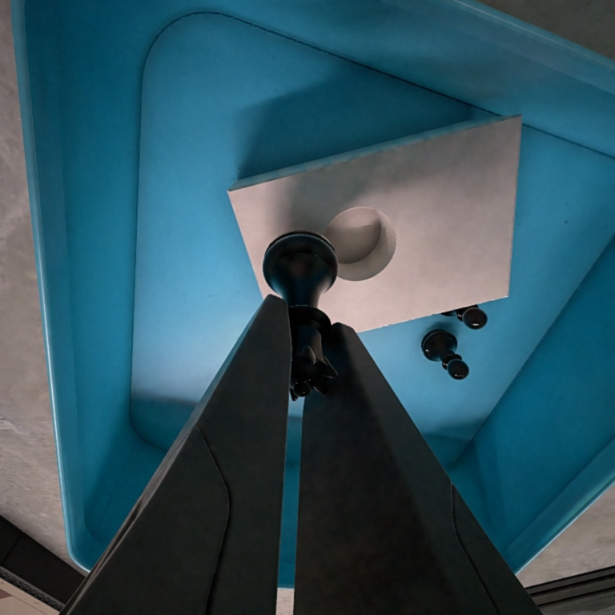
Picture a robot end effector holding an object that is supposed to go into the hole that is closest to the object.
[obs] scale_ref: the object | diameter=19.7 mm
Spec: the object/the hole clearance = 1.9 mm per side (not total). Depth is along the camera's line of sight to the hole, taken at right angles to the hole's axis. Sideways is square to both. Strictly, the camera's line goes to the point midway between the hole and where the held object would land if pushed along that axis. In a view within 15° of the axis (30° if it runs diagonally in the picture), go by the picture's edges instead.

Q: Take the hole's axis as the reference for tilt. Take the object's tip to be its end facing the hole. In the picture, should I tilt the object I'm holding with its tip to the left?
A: Yes
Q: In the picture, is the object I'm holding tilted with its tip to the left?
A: No
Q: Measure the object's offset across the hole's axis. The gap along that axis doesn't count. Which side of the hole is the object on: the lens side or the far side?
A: the lens side
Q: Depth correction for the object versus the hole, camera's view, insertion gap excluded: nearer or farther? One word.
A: farther
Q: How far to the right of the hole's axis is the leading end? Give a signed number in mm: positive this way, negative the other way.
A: -16.7
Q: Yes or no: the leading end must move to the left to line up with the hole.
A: No
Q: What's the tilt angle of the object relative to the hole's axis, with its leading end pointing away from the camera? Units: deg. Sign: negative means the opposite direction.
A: -14
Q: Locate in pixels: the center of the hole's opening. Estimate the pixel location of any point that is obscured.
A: [358, 245]
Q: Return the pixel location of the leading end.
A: [300, 258]
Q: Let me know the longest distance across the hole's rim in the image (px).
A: 79 px
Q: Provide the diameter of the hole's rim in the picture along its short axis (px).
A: 71 px
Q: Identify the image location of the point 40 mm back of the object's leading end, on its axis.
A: [302, 388]
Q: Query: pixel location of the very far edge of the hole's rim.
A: [372, 277]
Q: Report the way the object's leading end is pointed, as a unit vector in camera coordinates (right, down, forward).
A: [-0.02, -0.70, 0.71]
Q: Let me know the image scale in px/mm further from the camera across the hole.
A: 3.0
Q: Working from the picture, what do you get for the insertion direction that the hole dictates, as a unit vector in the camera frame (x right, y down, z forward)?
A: [-0.08, -0.46, 0.88]
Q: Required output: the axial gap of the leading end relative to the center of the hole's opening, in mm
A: 12.0 mm
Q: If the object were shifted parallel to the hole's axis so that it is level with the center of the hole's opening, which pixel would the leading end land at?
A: [297, 245]
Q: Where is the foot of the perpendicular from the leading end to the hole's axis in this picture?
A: [368, 258]
